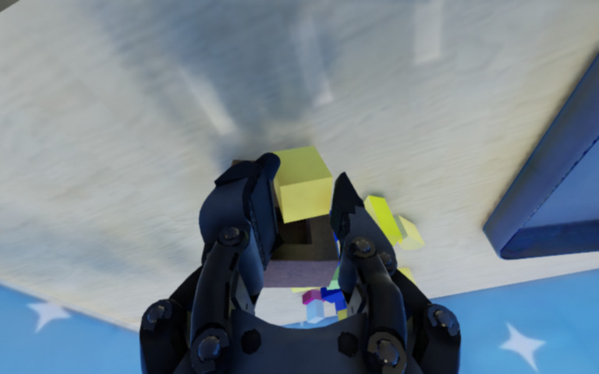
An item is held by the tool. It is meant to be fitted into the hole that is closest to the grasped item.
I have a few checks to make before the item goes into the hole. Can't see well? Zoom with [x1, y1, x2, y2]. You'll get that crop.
[240, 150, 380, 290]
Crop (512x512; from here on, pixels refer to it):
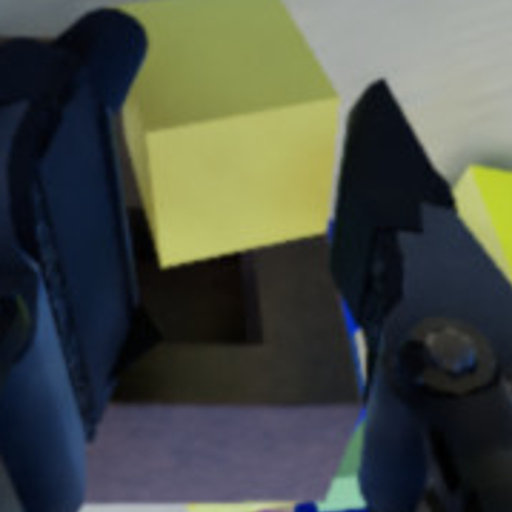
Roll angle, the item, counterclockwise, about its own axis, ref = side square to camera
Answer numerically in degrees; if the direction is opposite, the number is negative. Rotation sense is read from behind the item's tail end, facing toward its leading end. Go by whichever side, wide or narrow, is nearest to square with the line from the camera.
14
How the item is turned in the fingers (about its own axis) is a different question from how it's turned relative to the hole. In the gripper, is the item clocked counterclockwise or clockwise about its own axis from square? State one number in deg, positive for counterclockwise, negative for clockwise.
17
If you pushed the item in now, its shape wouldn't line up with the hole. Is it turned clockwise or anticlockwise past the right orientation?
It's turned anticlockwise past it.
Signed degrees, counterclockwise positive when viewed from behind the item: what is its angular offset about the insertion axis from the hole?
+12
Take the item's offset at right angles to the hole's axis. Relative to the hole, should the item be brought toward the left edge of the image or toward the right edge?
It should be brought toward the left edge.
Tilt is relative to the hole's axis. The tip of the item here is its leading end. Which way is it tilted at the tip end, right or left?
right
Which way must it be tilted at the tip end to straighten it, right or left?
left
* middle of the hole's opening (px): (182, 270)
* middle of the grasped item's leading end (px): (219, 181)
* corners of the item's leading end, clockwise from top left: (125, 137), (267, 110), (327, 231), (161, 268)
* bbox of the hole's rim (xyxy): [103, 206, 264, 344]
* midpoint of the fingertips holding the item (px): (242, 121)
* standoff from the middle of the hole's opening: 24.2 mm
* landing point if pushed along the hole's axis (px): (207, 270)
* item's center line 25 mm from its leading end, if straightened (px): (236, 65)
